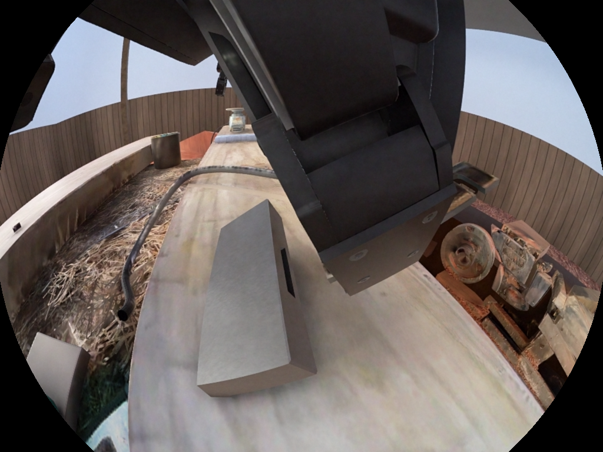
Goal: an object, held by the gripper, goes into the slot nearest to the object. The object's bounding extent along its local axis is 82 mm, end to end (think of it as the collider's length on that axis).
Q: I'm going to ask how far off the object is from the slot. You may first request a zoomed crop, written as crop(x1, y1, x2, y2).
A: crop(260, 140, 520, 400)
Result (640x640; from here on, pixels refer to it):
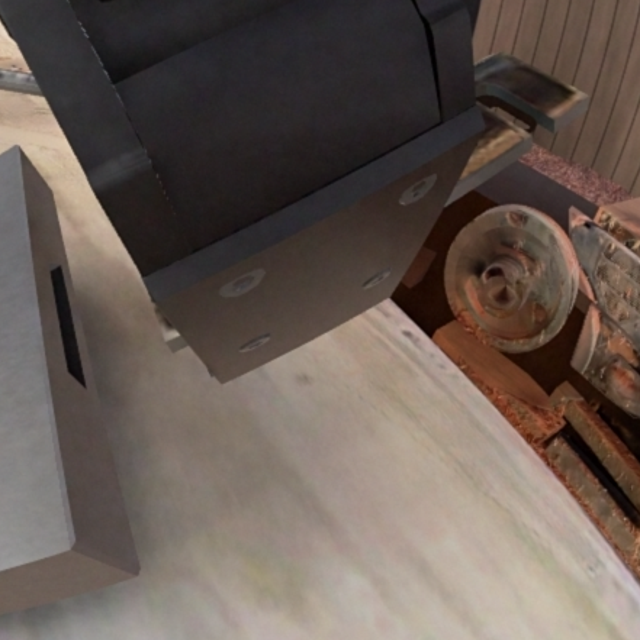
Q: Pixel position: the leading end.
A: [146, 285]
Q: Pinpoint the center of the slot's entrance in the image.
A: [64, 311]
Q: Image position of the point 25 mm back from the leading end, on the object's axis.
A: [292, 211]
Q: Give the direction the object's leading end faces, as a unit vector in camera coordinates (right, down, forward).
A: [-0.88, 0.45, 0.12]
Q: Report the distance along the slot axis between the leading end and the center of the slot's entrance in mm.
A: 13.1 mm
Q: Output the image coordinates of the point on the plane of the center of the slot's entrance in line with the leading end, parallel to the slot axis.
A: [73, 324]
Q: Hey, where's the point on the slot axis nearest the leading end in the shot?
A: [138, 271]
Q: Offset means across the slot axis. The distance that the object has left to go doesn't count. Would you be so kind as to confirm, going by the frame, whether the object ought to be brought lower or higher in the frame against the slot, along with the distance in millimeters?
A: Higher, 2.5 mm
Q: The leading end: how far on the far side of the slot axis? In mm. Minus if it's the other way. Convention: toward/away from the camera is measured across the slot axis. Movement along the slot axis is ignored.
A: +1.2
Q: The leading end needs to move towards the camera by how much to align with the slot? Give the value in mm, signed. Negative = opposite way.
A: +1.2
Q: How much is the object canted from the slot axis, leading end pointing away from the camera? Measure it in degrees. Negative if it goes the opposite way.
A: -1
